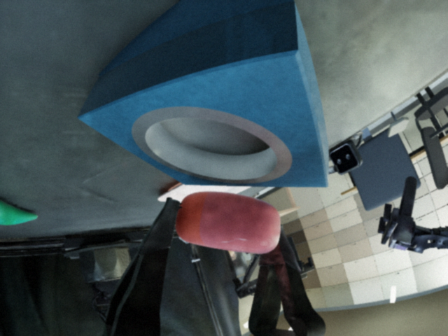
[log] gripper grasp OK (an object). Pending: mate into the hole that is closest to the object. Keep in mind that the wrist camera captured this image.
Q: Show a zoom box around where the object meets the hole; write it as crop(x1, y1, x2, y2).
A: crop(80, 50, 340, 310)
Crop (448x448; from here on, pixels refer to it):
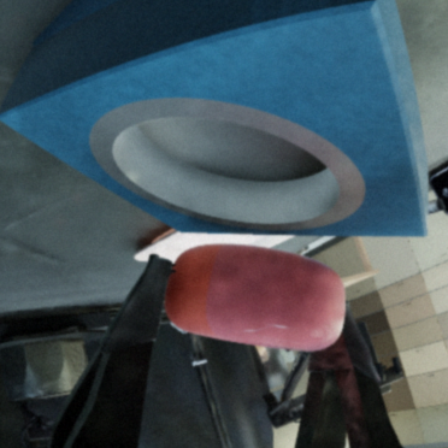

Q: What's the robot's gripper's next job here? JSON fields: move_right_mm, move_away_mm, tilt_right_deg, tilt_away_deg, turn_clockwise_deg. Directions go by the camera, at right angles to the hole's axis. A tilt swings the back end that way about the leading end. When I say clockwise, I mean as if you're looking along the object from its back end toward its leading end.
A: {"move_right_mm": -16.0, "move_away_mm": -29.1, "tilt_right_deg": -1, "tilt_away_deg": 1, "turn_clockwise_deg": 0}
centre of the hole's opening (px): [223, 182]
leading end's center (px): [261, 264]
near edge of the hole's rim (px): [224, 121]
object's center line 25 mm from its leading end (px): [249, 338]
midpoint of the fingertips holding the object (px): [253, 278]
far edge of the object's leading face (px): [254, 278]
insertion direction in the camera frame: [0.18, -0.92, 0.35]
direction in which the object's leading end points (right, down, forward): [0.16, -0.92, 0.37]
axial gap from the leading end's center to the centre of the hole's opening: 14 mm
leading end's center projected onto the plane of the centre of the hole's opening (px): [268, 224]
